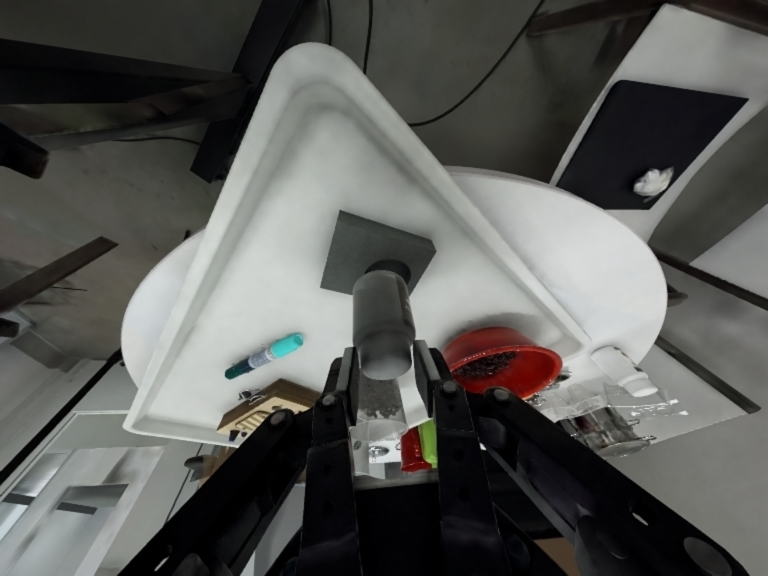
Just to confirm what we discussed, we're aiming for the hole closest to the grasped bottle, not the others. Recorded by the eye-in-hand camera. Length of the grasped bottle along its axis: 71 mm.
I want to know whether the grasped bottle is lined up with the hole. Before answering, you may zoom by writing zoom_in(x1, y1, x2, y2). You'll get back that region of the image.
zoom_in(280, 210, 460, 390)
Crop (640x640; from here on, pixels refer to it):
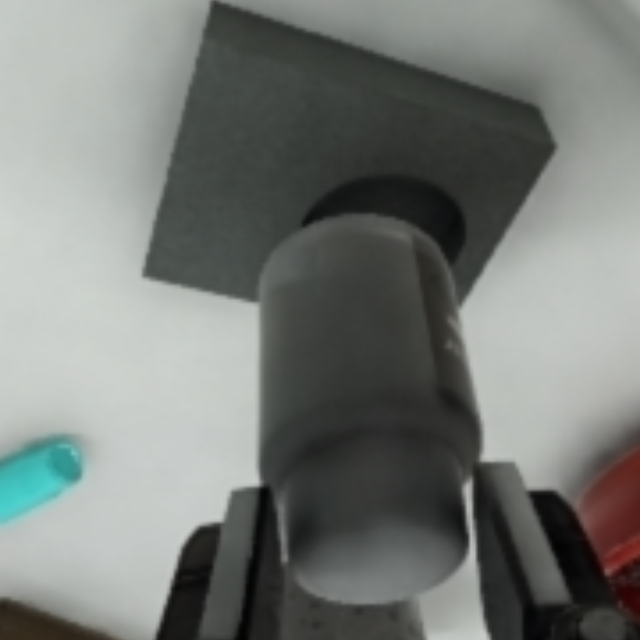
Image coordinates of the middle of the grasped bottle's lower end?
(354, 281)
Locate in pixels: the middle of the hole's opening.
(382, 240)
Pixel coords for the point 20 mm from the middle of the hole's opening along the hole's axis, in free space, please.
(388, 290)
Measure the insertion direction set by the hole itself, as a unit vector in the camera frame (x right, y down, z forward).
[-0.06, -0.65, 0.75]
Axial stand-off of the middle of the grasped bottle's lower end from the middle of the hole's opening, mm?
27.8 mm
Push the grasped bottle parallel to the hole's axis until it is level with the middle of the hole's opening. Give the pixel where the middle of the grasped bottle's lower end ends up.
(349, 211)
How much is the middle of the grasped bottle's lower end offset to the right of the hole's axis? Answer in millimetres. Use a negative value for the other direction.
-7.9
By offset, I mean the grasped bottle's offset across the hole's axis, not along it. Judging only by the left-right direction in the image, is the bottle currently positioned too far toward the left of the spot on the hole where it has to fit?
Yes
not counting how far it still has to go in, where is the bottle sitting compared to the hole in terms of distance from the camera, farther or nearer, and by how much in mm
nearer, 10.8 mm
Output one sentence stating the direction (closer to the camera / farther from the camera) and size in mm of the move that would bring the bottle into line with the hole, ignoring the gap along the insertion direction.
Move it 10.8 mm farther from the camera.
